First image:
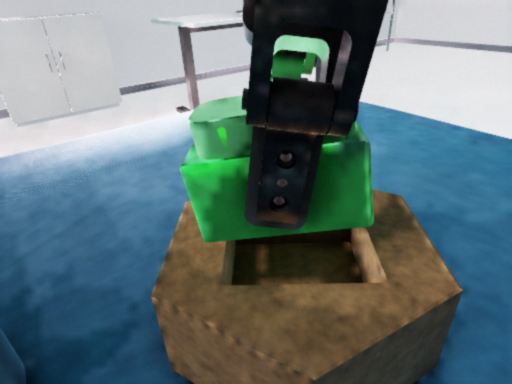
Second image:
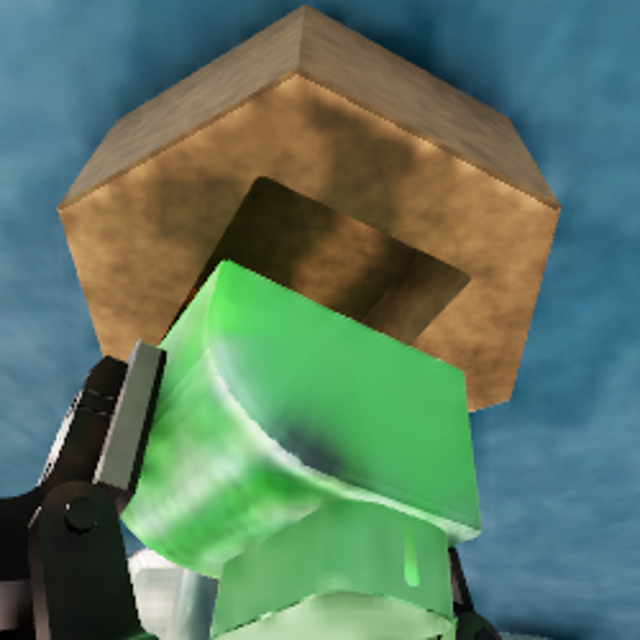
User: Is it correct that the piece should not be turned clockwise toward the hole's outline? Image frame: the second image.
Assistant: Yes
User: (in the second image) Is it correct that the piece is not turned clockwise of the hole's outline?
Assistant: No
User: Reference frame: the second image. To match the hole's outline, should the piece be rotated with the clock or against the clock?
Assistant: against
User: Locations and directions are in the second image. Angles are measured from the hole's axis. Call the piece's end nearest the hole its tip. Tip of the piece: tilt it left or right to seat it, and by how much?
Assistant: Left by 3°
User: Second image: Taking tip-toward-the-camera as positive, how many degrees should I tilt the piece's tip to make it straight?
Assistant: -7 degrees
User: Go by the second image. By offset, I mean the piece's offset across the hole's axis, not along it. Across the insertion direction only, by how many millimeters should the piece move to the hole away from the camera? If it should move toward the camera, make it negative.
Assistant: -3.0 mm
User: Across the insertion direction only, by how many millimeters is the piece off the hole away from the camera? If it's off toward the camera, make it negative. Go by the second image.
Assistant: +3.0 mm
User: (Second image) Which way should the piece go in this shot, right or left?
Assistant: It should go right.
